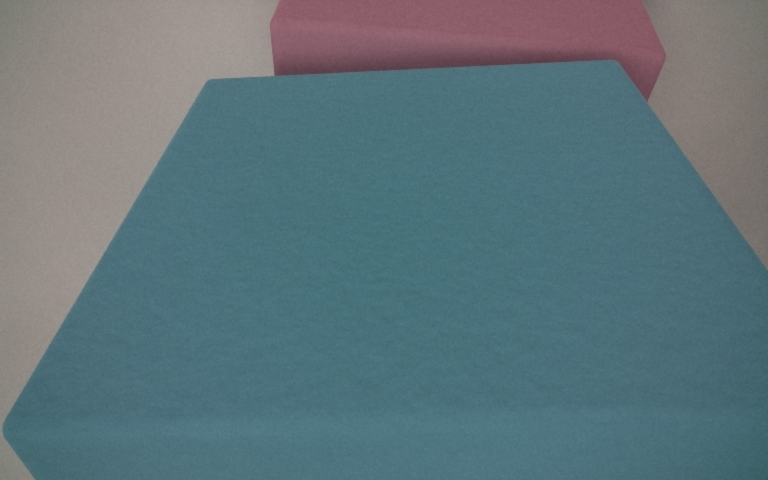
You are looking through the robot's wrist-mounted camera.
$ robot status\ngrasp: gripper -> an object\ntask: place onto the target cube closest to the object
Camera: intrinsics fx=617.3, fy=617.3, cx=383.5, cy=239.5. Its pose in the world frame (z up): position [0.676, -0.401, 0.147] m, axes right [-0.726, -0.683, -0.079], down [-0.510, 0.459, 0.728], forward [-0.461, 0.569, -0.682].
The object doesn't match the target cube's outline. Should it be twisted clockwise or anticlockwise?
clockwise
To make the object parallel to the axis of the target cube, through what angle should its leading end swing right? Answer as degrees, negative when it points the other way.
4
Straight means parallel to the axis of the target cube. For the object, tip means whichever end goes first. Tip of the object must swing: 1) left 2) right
2
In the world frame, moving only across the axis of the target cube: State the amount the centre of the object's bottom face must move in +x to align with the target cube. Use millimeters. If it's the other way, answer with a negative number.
-3.4
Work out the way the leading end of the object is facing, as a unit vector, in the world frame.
[-0.06, 0.15, -0.99]
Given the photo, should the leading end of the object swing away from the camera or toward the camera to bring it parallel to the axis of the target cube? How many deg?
Toward, 9 deg
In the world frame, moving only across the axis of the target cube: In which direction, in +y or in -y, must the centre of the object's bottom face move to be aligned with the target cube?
-y
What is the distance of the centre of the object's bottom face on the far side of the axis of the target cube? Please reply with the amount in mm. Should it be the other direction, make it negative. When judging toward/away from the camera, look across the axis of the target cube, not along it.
0.3
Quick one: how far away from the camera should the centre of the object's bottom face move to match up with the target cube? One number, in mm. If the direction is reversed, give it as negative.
-0.3
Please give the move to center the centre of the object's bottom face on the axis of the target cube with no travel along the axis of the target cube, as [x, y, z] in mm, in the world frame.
[-3.4, -3.7, 0.0]
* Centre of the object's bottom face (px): (414, 231)
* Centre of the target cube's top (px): (443, 187)
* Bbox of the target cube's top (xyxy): [265, 19, 673, 302]
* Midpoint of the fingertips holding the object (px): (418, 334)
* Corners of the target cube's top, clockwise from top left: (265, 19), (673, 53), (565, 302), (291, 277)
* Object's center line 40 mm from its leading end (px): (420, 427)
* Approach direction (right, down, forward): [0.08, -0.73, 0.68]
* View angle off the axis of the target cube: 42 deg
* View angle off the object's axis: 37 deg
